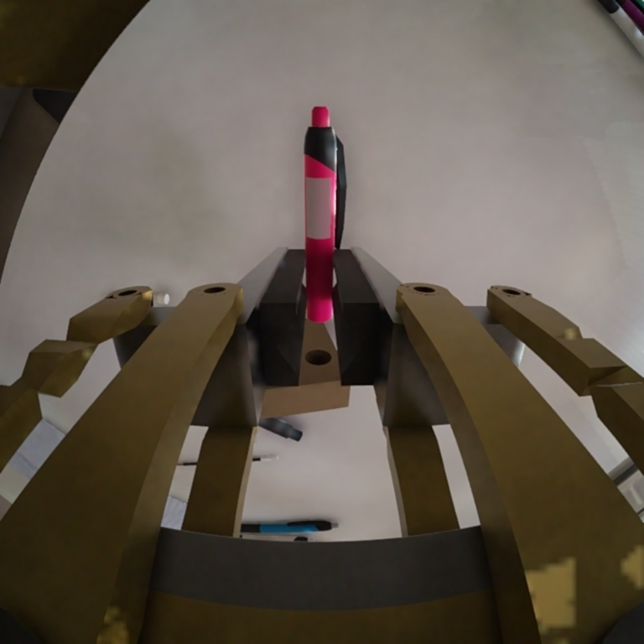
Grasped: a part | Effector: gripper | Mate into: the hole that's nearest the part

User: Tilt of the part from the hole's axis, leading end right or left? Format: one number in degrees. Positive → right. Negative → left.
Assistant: 1
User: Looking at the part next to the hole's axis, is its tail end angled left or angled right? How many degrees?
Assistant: Left, 1°
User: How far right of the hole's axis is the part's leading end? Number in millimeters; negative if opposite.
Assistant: 0.2
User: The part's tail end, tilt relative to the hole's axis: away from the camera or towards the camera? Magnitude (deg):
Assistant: Towards, 7°
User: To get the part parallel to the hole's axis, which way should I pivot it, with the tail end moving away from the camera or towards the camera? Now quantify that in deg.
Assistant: Away, 7°
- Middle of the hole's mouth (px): [318, 357]
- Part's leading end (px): [319, 315]
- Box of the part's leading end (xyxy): [306, 307, 332, 322]
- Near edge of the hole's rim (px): [318, 365]
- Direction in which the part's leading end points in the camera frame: [-0.01, 0.81, 0.59]
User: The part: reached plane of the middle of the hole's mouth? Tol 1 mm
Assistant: No
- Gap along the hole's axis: 22.3 mm
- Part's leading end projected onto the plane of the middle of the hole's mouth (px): [318, 357]
